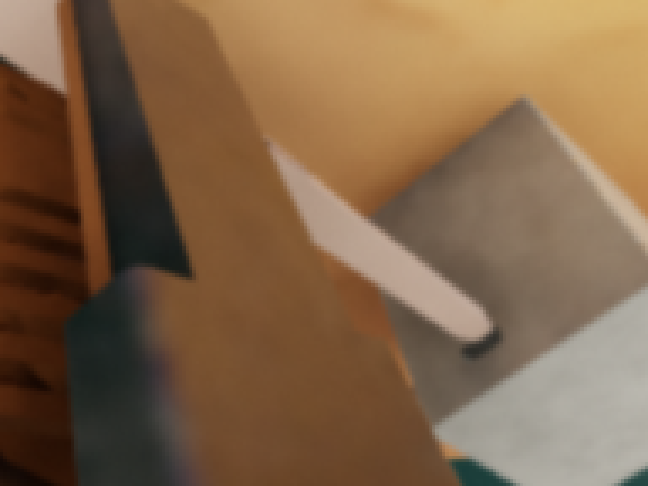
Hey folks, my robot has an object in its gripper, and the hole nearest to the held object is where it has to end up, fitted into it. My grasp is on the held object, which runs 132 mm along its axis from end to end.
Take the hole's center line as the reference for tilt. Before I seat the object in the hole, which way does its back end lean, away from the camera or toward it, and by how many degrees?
Away from the camera, by 3 degrees.
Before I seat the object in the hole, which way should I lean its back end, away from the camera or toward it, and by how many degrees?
Toward the camera, by 3 degrees.
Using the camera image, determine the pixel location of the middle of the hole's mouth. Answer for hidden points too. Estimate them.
[481, 344]
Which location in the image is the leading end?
[481, 331]
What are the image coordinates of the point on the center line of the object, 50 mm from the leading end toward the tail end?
[225, 148]
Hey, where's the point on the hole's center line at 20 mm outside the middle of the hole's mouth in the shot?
[396, 284]
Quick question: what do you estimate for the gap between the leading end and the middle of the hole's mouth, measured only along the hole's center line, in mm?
1 mm
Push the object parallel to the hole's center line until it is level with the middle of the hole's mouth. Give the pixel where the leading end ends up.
[486, 335]
